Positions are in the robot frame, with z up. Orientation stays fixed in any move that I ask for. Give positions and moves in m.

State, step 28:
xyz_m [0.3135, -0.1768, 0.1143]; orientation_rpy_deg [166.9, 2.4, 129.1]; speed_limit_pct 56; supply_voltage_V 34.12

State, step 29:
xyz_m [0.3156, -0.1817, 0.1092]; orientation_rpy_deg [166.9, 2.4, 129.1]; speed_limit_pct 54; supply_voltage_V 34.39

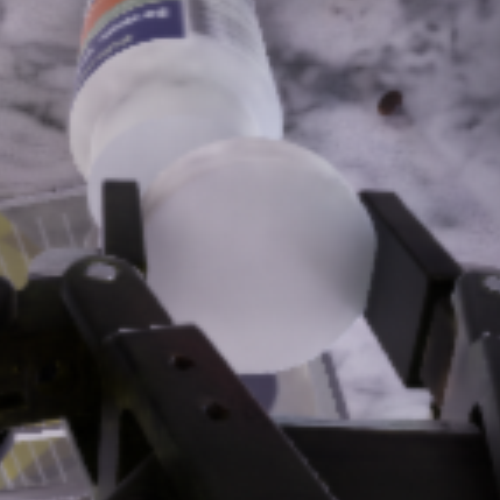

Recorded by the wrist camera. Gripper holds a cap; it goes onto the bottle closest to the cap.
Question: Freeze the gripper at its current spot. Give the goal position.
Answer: [0.3156, -0.1817, 0.1092]

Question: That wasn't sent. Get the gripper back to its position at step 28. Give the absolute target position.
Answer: [0.3135, -0.1768, 0.1143]
